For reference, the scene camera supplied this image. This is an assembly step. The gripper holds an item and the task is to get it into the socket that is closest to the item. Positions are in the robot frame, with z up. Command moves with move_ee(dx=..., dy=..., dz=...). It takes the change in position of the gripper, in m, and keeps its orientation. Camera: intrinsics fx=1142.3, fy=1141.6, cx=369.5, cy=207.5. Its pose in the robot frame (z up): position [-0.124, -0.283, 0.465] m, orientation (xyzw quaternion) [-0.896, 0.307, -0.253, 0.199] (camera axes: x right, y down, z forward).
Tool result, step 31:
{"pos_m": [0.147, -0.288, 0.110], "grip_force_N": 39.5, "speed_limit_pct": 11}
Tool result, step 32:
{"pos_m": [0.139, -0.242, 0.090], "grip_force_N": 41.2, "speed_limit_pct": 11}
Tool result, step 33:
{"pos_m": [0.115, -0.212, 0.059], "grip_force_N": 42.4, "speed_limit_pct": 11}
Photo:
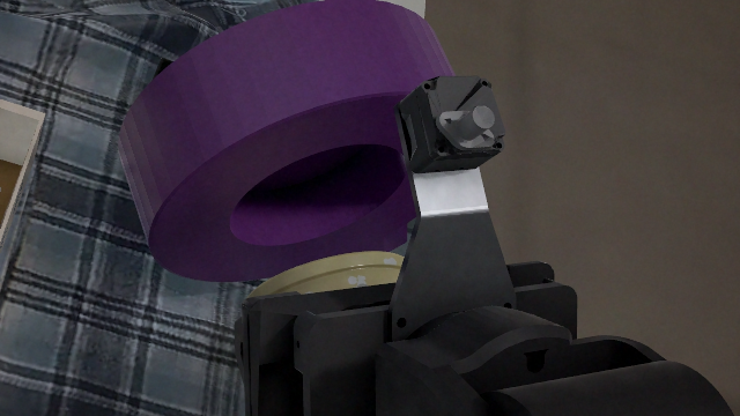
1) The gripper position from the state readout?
[0.115, -0.212, 0.059]

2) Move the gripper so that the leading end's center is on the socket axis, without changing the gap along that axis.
move_ee(dx=0.005, dy=-0.002, dz=0.013)

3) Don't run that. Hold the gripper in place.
move_ee(dx=0.000, dy=0.000, dz=0.000)

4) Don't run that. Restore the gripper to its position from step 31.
move_ee(dx=0.032, dy=-0.076, dz=0.051)
